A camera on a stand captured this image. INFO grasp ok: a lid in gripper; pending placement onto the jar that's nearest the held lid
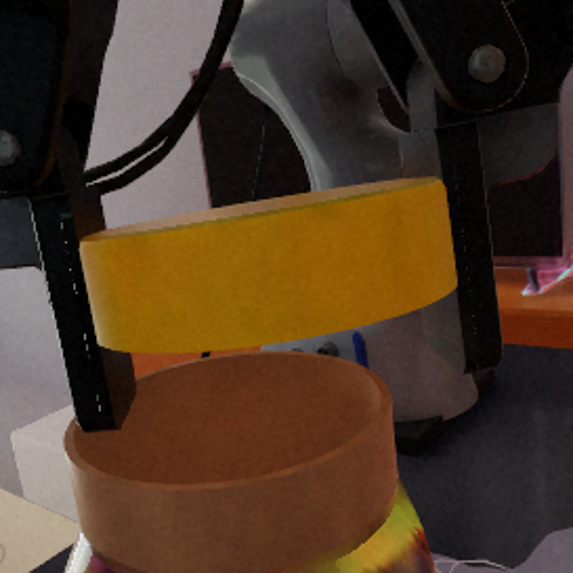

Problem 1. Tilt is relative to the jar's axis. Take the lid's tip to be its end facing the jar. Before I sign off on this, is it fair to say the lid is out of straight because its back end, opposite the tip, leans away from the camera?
Yes
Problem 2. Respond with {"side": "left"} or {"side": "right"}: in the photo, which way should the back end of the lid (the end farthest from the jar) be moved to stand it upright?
{"side": "right"}
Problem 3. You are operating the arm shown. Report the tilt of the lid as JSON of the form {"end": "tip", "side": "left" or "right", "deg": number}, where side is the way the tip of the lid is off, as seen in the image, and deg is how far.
{"end": "tip", "side": "right", "deg": 2}
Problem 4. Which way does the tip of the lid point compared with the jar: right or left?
Right
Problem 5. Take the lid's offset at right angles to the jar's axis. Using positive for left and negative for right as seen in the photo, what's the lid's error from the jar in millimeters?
-10 mm
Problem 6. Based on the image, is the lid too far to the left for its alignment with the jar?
No
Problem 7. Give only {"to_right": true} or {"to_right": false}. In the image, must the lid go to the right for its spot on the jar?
{"to_right": false}
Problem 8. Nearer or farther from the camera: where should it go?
nearer
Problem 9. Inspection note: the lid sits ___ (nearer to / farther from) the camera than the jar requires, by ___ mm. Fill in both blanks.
Farther from, 2 mm
